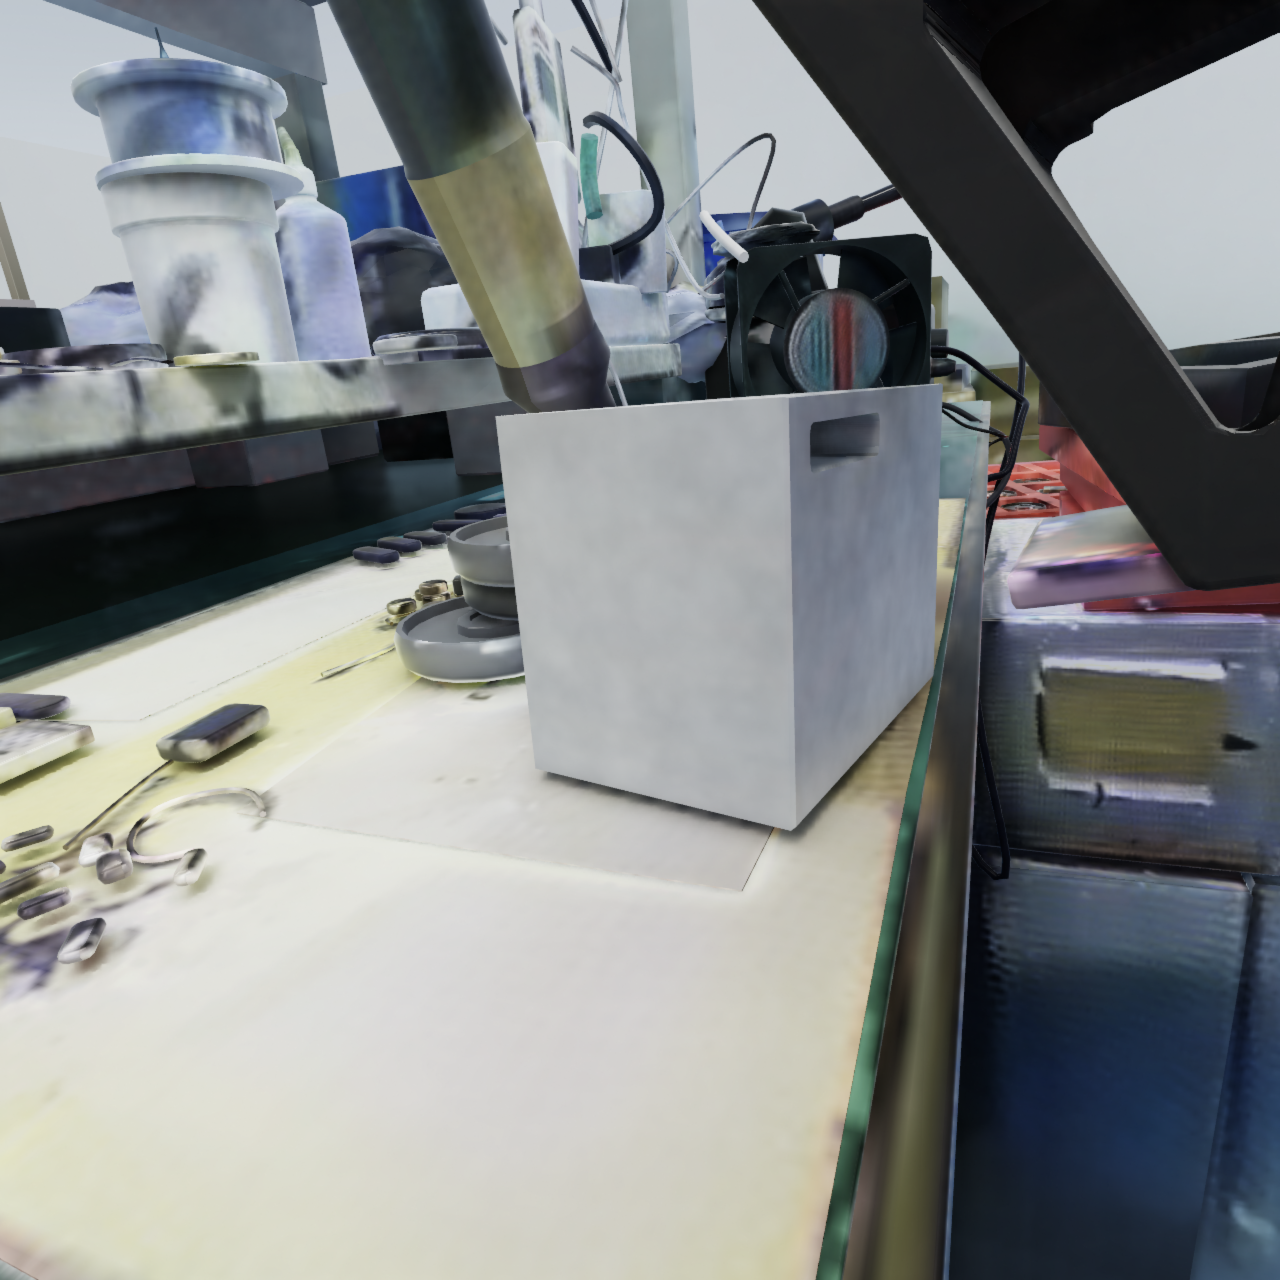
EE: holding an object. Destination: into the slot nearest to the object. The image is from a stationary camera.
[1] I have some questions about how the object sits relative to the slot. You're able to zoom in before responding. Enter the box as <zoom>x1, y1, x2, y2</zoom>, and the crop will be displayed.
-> <zoom>730, 240, 1280, 790</zoom>
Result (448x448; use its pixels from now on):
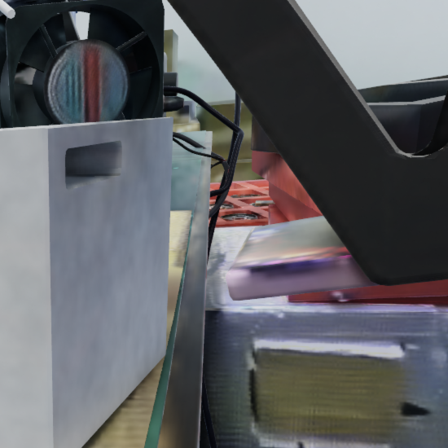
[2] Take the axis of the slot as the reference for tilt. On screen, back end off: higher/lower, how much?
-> Higher, 11.7°
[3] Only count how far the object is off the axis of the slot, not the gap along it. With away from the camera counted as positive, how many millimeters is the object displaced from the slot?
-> 7.1 mm
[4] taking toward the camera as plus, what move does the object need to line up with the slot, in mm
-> +7.1 mm
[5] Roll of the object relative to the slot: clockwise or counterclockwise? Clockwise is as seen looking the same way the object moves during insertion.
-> counterclockwise
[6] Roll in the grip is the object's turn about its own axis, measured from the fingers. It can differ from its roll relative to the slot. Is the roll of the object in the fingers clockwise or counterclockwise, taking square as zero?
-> counterclockwise
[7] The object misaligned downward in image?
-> Yes
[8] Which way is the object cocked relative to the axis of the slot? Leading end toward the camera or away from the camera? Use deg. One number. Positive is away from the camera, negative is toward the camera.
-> 2.0
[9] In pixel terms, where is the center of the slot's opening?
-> x=96, y=163
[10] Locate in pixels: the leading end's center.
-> x=240, y=262
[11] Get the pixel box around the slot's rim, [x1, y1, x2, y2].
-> [65, 140, 122, 191]
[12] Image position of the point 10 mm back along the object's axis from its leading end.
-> x=313, y=251
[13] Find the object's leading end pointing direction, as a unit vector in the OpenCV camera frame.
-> [-0.79, 0.10, 0.60]
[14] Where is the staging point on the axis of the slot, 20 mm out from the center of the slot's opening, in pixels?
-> x=230, y=158
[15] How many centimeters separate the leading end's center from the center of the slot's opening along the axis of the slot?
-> 2.13 cm
